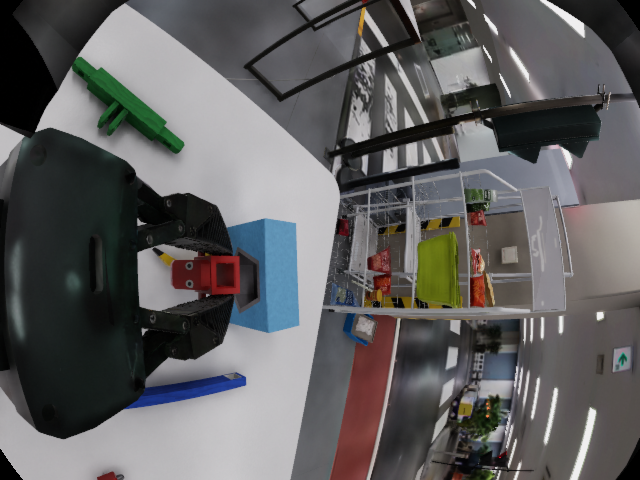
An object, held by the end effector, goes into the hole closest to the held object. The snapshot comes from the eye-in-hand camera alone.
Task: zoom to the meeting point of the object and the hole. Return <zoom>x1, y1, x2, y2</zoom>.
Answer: <zoom>160, 200, 320, 360</zoom>
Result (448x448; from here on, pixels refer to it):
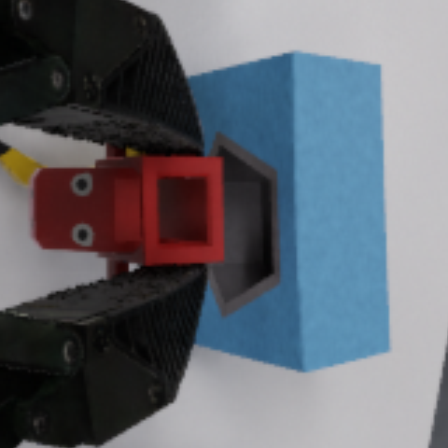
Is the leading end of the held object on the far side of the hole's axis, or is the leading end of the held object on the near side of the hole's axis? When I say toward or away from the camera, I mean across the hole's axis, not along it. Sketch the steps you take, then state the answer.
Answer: Leading end at (193, 208), hole at (238, 225)
Gap along the axis ≈ 23.7 mm
Pushed straight in, it lands at (258, 207)
Its miss has a component of 20.7 px to the near side
Scale that way ≈ 1.88 px/mm
Offset = 20.7 / 1.88 = 11.0 mm
Final answer: Near side
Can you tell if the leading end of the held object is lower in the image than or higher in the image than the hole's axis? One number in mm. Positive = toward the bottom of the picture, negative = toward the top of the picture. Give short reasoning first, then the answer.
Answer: Leading end at (193, 208), hole at (238, 225)
Gap along the axis ≈ 23.7 mm
Pushed straight in, it lands at (258, 207)
Its miss has a component of 17.8 px toward the top of the picture
Scale that way ≈ 3.2 px/mm
Offset = 17.8 / 3.2 = 5.6 mm
Final answer: -5.6
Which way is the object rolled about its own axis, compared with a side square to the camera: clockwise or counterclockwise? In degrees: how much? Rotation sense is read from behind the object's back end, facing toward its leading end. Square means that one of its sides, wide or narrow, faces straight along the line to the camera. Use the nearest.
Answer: Clockwise, 1°
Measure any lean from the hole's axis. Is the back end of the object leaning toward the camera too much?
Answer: No
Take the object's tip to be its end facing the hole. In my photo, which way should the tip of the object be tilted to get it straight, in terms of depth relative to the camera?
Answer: Away from the camera
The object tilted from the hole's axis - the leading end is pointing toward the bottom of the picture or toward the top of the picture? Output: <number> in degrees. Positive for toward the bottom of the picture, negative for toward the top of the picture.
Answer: 1
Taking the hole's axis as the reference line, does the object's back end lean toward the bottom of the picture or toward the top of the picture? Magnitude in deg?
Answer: Up, 1°
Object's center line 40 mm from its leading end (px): (62, 209)
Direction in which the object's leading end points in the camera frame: [0.66, 0.06, 0.75]
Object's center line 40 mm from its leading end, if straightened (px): (65, 210)
